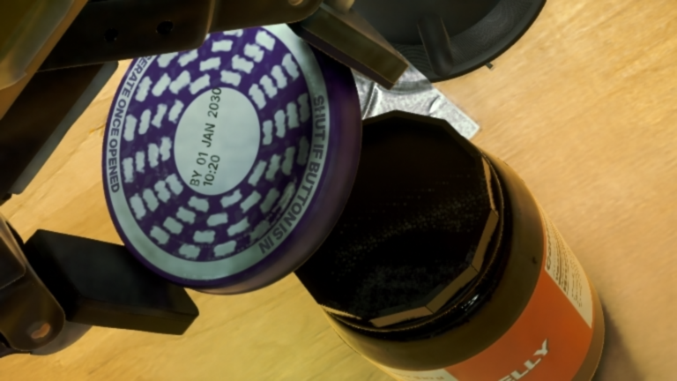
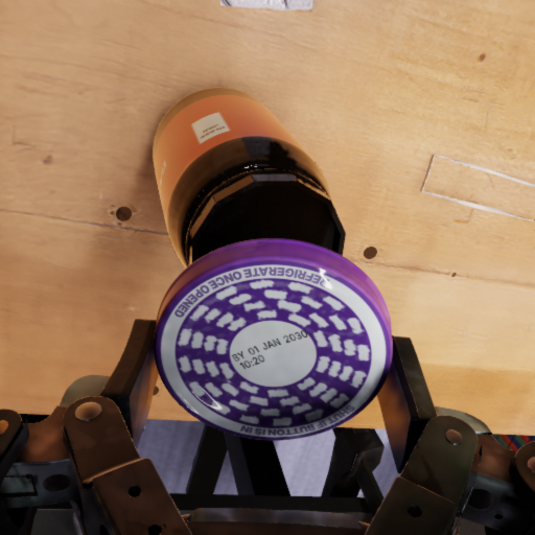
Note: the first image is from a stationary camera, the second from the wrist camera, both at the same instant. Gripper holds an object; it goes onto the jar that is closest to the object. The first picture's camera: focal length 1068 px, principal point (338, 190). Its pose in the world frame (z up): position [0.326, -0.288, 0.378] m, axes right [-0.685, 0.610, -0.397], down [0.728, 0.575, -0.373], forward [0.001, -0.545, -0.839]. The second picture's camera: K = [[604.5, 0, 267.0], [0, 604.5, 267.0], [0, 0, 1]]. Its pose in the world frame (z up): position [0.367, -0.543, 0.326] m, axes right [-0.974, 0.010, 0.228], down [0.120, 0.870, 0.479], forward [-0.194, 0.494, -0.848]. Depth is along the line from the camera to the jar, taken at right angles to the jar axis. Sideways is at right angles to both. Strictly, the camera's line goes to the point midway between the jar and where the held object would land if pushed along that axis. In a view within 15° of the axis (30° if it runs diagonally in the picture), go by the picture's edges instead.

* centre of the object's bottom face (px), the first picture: (235, 147)
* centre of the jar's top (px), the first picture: (383, 210)
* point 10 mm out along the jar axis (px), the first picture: (369, 197)
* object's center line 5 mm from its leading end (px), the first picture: (221, 142)
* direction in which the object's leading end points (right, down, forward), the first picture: [0.52, 0.16, 0.84]
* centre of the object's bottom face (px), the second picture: (273, 338)
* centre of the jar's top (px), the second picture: (270, 254)
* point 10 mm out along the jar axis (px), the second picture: (276, 267)
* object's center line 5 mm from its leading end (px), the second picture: (273, 350)
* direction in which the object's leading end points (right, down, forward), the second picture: [0.02, -0.54, 0.84]
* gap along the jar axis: 58.7 mm
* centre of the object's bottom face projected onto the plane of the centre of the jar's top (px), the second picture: (235, 246)
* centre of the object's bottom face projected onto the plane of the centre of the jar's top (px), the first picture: (338, 234)
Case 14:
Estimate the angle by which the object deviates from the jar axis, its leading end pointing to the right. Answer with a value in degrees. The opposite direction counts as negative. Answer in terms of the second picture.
14
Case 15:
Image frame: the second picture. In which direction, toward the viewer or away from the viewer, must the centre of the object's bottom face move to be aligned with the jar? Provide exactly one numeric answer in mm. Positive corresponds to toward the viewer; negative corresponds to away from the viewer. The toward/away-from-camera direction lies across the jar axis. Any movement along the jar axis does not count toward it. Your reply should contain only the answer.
-9.3
